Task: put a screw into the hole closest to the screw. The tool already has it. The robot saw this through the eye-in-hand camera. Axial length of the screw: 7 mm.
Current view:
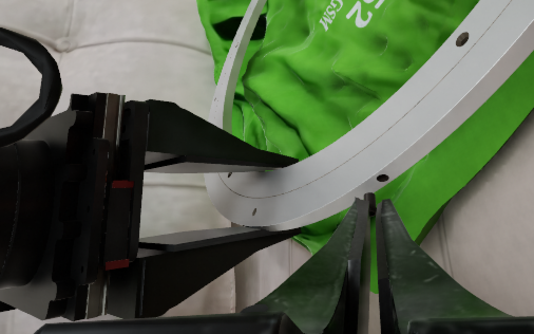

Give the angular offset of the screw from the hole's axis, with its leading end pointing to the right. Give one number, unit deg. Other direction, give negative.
0

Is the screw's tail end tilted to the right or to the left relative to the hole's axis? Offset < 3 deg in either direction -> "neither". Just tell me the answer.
neither

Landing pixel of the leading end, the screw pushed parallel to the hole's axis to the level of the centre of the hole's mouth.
(368, 188)

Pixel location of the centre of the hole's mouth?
(382, 178)

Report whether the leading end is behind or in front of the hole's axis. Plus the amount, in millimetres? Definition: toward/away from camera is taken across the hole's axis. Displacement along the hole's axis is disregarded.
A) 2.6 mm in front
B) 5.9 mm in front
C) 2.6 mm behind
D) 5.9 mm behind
D

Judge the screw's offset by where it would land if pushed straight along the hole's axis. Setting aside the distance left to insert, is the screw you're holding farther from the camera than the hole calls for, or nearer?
Farther

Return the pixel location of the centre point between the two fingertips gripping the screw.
(370, 197)

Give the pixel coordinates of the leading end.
(369, 195)

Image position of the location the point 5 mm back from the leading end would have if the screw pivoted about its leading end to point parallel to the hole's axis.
(370, 208)

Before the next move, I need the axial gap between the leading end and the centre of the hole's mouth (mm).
2.9 mm

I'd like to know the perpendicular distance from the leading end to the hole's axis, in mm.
7.9 mm
